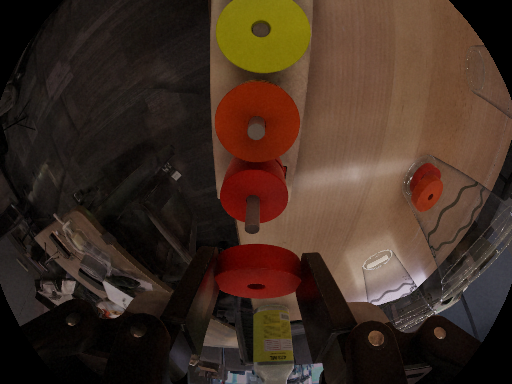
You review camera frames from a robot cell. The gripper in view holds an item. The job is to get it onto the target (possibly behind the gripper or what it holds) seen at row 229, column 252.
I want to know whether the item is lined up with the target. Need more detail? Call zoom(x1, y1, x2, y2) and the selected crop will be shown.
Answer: zoom(200, 200, 330, 330)
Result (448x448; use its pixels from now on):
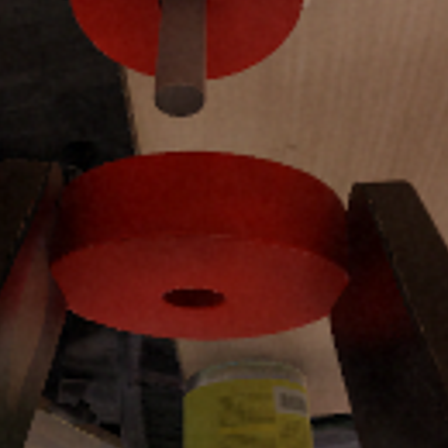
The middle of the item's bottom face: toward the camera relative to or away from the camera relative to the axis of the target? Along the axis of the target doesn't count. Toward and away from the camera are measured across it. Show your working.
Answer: Leading end at (200, 225), target at (179, 102)
Gap along the axis ≈ 13.5 mm
Pushed straight on, it lands at (200, 144)
Its miss has a component of 41.6 px away from the camera
Scale that way ≈ 4.77 px/mm
Offset = 41.6 / 4.77 = 8.7 mm
=> away
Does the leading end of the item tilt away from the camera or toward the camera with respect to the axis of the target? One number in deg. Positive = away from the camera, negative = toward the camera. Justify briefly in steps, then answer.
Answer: If it were straight, the item would be seen about 58° from end-on
It's seen about 64° from end-on
Its rear end leans 64 - 58 = 6° away from the camera, so its leading end points toward the camera
=> -6
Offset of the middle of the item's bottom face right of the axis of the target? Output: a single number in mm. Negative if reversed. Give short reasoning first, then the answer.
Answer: Leading end at (200, 225), target at (179, 102)
Gap along the axis ≈ 13.5 mm
Pushed straight on, it lands at (200, 144)
Its miss has a component of 22.3 px right
Scale that way ≈ 7.4 px/mm
Offset = 22.3 / 7.4 = 3.0 mm
=> 3.0
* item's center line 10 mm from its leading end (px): (197, 298)
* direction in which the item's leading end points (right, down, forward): [0.03, -0.66, 0.75]
